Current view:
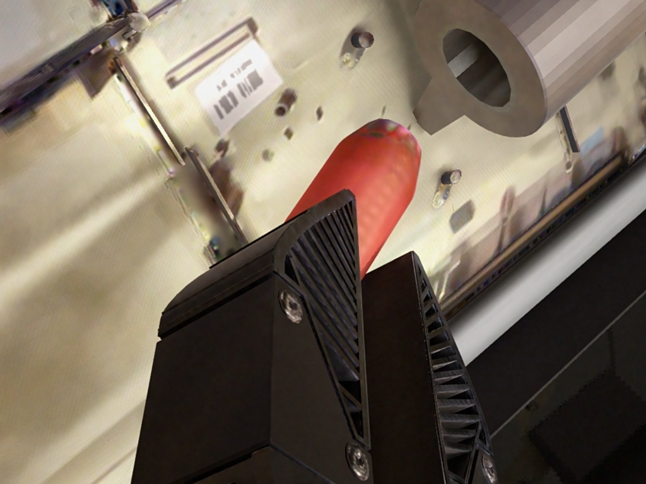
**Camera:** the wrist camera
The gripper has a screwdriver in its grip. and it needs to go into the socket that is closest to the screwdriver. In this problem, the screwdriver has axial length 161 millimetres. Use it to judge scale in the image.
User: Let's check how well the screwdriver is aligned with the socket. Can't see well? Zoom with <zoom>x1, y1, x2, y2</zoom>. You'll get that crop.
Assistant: <zoom>210, 0, 530, 320</zoom>
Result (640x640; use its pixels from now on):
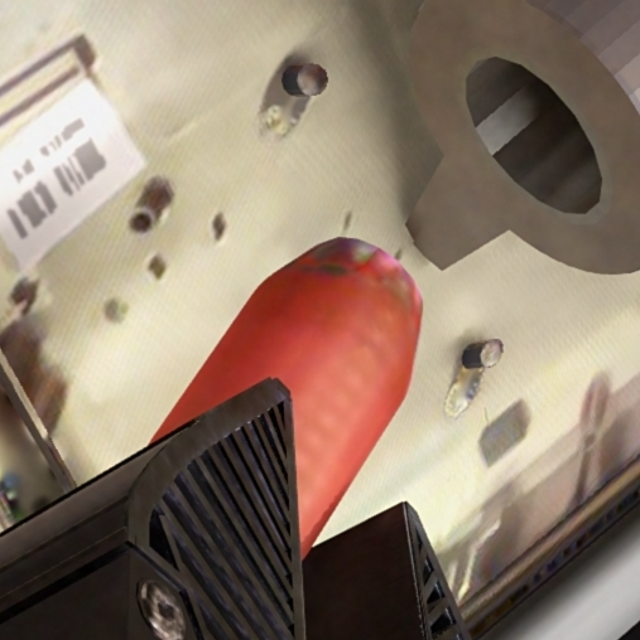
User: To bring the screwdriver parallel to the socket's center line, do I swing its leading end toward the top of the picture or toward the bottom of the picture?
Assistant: down
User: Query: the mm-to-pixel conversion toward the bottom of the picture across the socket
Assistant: 7.4
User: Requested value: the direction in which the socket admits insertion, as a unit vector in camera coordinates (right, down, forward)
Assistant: [0.73, -0.65, 0.21]
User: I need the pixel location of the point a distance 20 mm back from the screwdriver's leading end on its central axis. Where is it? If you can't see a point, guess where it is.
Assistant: [297, 390]
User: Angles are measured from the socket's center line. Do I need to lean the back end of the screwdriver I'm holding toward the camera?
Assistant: No.
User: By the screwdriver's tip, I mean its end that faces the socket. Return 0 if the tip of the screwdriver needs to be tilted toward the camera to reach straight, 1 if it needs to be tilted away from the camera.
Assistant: 0
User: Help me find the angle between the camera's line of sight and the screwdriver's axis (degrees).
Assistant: 63 degrees
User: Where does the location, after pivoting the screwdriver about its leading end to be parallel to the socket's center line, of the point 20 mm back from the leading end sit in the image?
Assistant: [264, 366]
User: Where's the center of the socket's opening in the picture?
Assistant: [531, 138]
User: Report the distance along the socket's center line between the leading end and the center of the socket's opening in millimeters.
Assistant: 30.6 mm
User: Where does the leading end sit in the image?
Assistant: [378, 268]
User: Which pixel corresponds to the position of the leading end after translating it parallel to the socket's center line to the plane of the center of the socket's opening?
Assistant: [541, 127]
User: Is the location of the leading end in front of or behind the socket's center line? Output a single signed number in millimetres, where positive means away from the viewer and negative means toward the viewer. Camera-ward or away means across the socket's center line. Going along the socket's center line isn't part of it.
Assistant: -3.6
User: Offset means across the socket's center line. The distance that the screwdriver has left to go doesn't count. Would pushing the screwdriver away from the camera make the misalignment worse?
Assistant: No
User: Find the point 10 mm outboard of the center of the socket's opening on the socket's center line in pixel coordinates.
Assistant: [480, 182]
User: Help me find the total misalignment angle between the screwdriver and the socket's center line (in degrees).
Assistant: 15 degrees
